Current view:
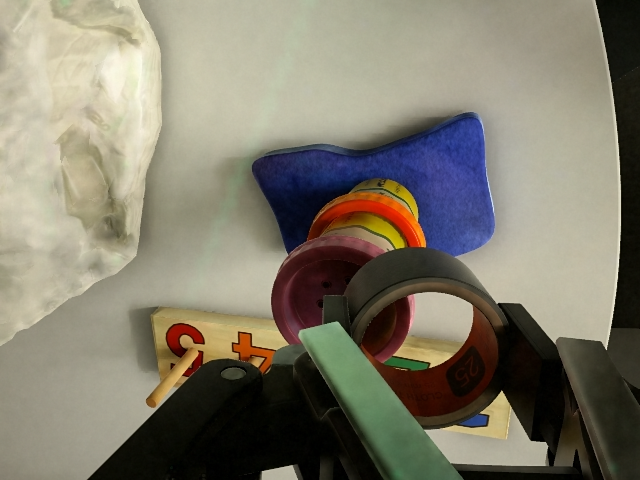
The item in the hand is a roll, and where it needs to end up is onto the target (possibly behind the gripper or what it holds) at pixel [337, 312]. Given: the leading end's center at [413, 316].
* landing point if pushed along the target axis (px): [416, 300]
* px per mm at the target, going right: 2.9
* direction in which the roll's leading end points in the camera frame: [0.00, -0.28, 0.96]
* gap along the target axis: 10.4 mm
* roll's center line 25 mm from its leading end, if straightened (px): [403, 362]
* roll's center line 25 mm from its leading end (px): [428, 354]
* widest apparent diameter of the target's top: 141 px
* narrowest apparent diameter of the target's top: 119 px
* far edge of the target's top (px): [320, 367]
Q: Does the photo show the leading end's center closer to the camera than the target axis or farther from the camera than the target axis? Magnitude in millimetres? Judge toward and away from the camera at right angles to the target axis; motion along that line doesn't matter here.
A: closer, 14.7 mm
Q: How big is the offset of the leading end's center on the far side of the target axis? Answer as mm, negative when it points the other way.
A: -14.7
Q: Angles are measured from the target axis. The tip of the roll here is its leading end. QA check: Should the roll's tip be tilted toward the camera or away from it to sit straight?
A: The tip should be tilted 10° toward the camera.
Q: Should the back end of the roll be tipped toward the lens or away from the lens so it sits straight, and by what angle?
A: Away from the lens, 10°
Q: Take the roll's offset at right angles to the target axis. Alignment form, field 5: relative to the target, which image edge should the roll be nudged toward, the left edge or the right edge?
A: Left edge
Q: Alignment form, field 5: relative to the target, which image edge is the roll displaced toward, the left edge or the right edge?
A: Right edge
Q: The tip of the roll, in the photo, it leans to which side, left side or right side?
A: left
